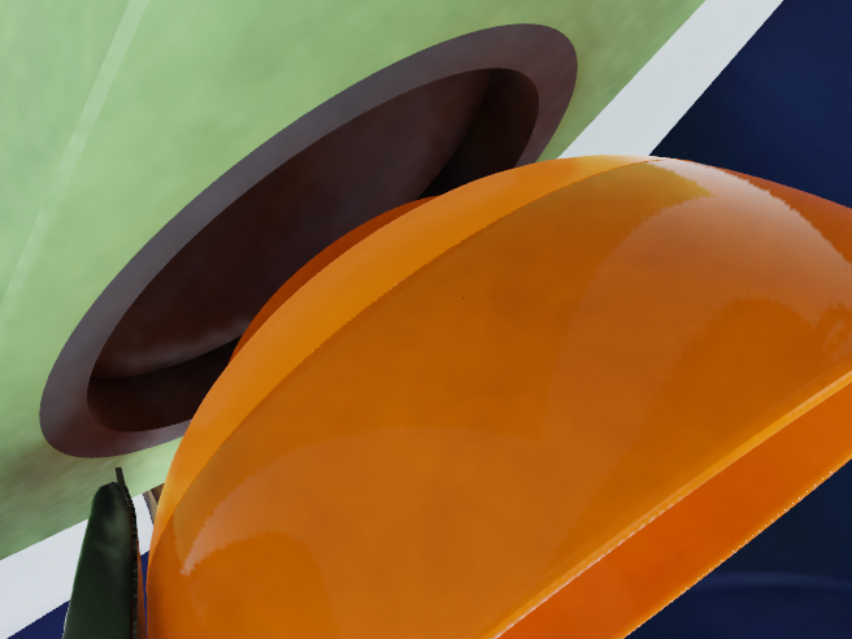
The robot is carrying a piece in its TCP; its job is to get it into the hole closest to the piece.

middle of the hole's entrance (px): [323, 272]
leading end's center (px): [367, 323]
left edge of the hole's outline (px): [115, 430]
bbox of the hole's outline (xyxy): [87, 69, 538, 431]
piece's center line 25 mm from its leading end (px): [465, 446]
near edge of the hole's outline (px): [255, 184]
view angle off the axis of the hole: 72 deg
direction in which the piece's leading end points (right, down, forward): [-0.52, -0.70, 0.49]
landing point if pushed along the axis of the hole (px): [331, 275]
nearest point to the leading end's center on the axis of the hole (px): [360, 320]
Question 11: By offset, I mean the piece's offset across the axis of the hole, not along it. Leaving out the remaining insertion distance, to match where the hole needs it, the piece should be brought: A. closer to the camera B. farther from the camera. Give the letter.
A
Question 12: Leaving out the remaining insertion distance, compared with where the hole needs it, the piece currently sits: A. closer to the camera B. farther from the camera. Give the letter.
B
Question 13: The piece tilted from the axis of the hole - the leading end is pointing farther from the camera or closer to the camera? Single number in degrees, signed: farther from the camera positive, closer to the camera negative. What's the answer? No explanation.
+12
